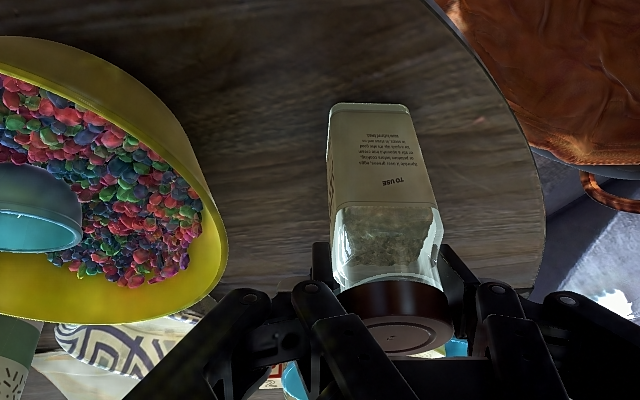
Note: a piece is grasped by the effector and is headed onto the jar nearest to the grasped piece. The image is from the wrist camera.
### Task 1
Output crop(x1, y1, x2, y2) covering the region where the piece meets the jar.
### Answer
crop(310, 170, 540, 400)
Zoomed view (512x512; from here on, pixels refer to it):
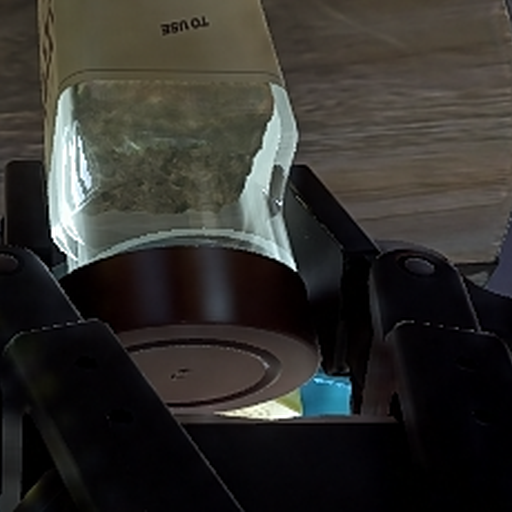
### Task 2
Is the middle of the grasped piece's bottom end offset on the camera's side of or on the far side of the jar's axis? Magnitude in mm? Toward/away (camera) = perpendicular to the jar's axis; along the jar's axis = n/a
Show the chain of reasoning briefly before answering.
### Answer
Leading end at [172, 303], jar at [182, 289]
Gap along the axis ≈ 2.1 mm
Pushed straight on, it lands at [170, 292]
Its miss has a component of 2.1 px away from the camera
Scale that way ≈ 2.82 px/mm
Offset = 2.1 / 2.82 = 0.7 mm
So: far side, 0.7 mm
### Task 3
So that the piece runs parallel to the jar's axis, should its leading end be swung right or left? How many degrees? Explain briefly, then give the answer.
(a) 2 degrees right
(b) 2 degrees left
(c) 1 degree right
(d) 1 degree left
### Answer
Leading end at [172, 303]
10 mm back along its center line: [178, 361]
If it were straight, that would be at [180, 360]
The difference has a component of 2.2 px left
At about 6.19 px/mm, that's 2.2 / 6.19 = 0.4 mm
Its back end leans asin(0.4 / 10) = 2° that way, so its leading end points right
So: b
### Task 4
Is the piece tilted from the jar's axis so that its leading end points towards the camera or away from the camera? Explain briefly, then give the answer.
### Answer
If it were straight, the piece would be seen about 63° from end-on
It's seen about 67° from end-on
Its back end leans 67 - 63 = 4° away from the camera, so its leading end points towards the camera
So: towards
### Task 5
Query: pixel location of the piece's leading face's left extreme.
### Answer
[44, 314]
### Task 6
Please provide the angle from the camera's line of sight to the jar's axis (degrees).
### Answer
62 degrees
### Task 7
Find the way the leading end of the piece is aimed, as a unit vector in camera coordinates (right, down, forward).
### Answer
[0.00, -0.78, 0.62]
